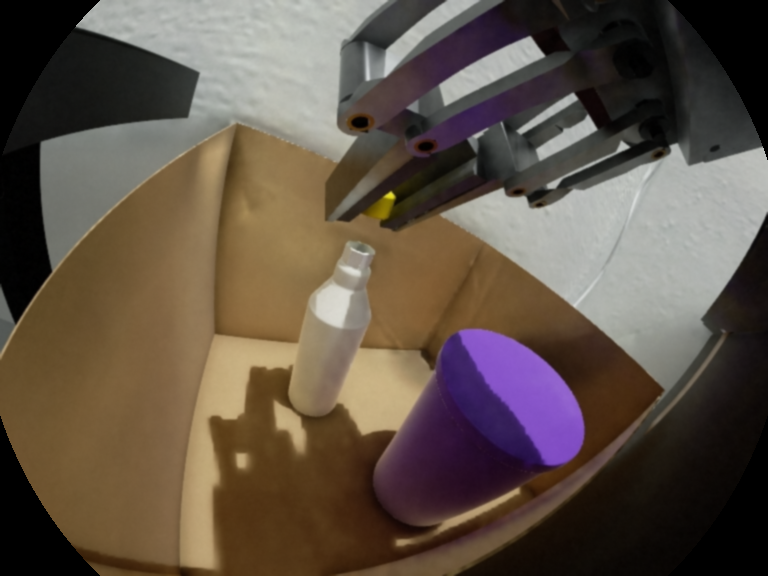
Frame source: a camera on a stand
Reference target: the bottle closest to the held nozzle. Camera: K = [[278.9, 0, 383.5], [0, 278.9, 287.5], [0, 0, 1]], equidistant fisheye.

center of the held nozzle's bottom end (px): (368, 211)
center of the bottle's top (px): (360, 247)
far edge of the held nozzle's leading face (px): (370, 207)
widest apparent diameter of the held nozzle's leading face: 41 px
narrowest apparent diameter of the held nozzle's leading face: 10 px
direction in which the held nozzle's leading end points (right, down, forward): [-0.35, 0.82, 0.46]
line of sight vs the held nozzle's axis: 76°
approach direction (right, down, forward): [-0.34, 0.82, 0.45]
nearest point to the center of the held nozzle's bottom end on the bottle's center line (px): (372, 214)
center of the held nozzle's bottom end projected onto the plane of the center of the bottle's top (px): (357, 243)
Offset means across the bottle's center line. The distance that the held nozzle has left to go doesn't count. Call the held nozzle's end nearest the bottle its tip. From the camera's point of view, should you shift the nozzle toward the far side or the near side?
The near side
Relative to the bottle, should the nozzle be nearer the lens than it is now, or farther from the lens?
Nearer
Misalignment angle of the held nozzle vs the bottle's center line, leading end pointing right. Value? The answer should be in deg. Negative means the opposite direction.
0
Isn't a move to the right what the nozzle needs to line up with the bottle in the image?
Yes
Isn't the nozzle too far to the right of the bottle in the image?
No
